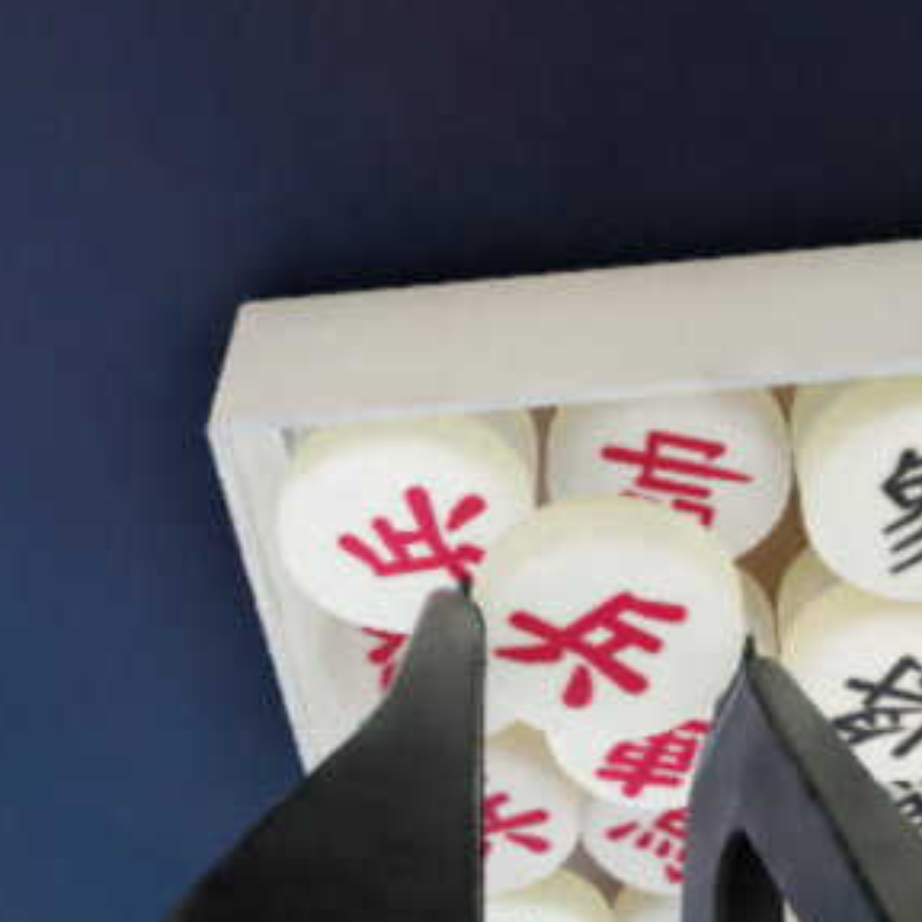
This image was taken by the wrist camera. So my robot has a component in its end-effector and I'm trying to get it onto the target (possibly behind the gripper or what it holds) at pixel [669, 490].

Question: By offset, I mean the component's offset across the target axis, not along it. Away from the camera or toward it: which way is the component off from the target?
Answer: toward

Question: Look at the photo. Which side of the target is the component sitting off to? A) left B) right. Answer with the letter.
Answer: A

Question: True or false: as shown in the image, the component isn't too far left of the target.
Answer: False

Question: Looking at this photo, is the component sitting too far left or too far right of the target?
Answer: It's sitting too far left.
